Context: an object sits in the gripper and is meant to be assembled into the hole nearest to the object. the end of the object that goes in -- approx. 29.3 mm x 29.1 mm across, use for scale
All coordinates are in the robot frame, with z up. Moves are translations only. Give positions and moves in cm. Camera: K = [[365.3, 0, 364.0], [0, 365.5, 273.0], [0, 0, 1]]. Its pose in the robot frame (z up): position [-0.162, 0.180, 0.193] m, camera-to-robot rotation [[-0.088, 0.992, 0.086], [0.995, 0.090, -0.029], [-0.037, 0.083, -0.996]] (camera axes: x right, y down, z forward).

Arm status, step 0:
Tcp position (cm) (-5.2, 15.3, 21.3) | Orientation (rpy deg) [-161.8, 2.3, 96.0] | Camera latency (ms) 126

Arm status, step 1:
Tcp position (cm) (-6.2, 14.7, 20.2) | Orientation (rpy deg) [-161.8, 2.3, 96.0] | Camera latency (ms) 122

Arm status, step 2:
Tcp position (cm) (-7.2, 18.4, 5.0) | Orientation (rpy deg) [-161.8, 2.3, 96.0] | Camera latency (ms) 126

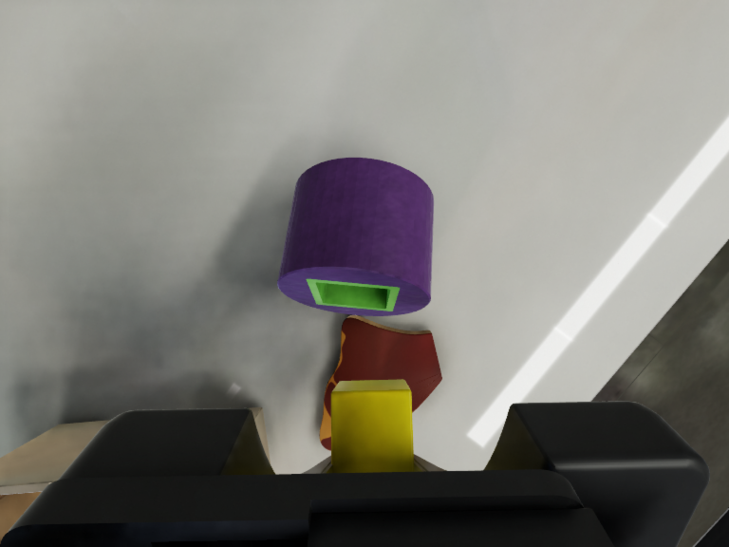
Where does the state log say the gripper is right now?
(-7.2, 18.4, 5.0)

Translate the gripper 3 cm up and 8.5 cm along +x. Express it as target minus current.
(8.5, 0.0, 3.0)
